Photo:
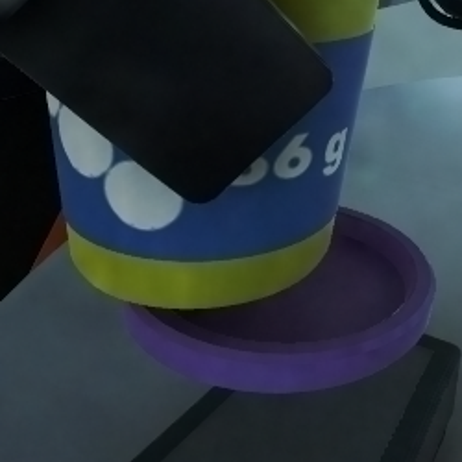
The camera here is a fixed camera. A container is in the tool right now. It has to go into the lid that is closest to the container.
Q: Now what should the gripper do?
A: Swing the container's back end 2 degrees right, pivoting on its lower end. Shift the container 13 mm right and 3 mm away from the camera. Then guide it straight in.
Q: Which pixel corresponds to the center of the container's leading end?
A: x=208, y=241
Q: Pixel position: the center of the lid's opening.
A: x=288, y=262
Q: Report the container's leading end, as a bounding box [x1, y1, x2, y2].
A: [71, 190, 329, 311]
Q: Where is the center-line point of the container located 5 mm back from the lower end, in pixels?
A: x=208, y=213
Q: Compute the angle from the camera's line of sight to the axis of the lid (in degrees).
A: 59 degrees
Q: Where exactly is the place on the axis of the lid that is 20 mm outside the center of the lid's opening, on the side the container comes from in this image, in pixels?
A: x=297, y=155
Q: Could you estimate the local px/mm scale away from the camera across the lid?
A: 3.1
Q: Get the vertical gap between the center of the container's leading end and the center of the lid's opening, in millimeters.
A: 6 mm
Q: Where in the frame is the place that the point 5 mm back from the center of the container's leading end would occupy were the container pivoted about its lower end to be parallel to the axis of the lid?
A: x=210, y=213
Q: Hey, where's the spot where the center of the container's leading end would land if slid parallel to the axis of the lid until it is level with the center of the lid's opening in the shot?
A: x=207, y=272
